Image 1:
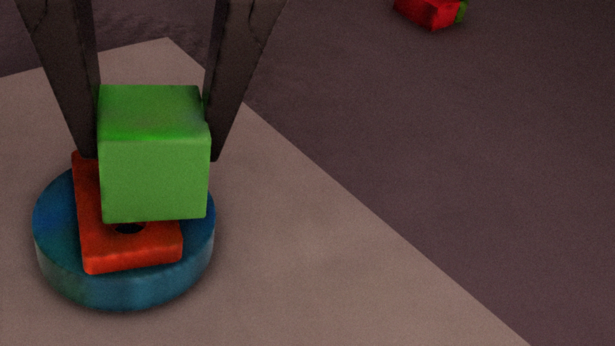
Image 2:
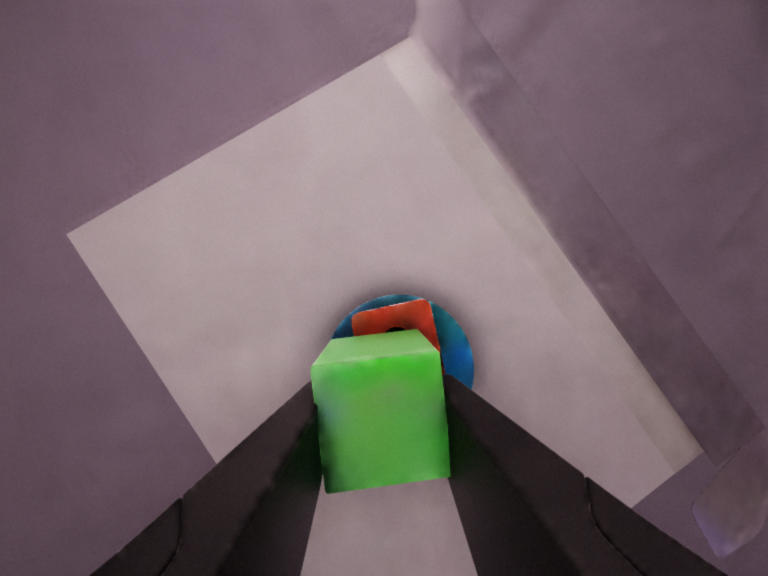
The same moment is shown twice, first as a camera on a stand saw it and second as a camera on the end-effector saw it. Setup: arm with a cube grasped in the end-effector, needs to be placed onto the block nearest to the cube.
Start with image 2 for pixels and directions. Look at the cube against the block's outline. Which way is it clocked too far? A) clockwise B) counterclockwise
A
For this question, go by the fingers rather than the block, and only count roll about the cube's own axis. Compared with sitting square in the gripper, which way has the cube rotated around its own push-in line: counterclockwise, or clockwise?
It has rotated counterclockwise, by 5.1 degrees.
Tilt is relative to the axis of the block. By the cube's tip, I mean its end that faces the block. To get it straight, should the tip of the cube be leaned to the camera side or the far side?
Lean it 4.0° to the far side.
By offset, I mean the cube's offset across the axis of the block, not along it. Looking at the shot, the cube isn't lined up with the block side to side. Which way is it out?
Left
